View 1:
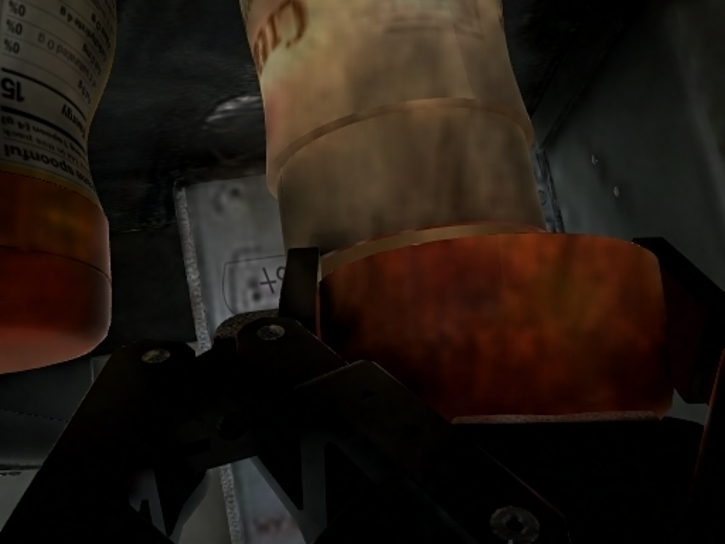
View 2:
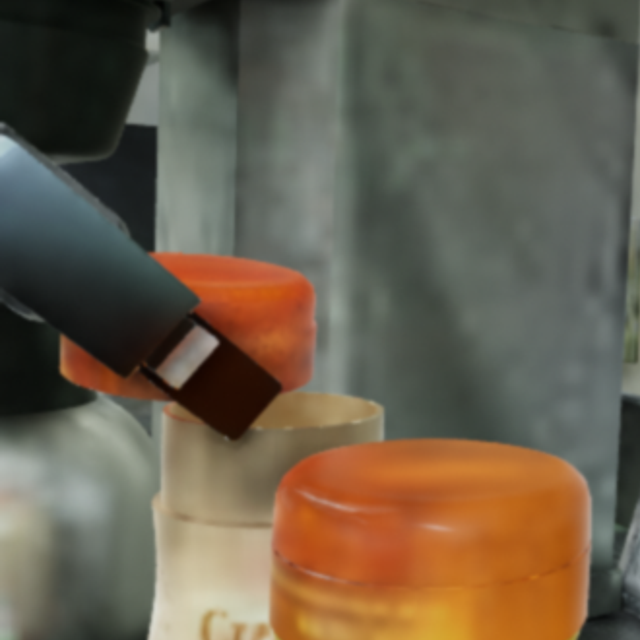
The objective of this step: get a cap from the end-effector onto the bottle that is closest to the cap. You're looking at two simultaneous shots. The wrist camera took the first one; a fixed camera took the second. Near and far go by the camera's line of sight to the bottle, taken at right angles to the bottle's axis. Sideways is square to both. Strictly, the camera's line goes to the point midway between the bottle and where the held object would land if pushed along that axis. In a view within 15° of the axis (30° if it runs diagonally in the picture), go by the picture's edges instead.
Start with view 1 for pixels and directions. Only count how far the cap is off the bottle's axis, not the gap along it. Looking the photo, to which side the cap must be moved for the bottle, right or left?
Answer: Left

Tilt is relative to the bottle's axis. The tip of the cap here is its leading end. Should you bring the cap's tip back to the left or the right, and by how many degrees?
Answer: The left, 7°

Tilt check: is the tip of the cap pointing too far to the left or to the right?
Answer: right

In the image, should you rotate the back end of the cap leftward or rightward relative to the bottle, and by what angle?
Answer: Rightward, 7°

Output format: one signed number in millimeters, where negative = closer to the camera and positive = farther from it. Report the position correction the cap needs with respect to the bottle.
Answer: 22

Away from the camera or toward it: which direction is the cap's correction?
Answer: Away from the camera.

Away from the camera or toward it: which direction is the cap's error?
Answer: Toward the camera.
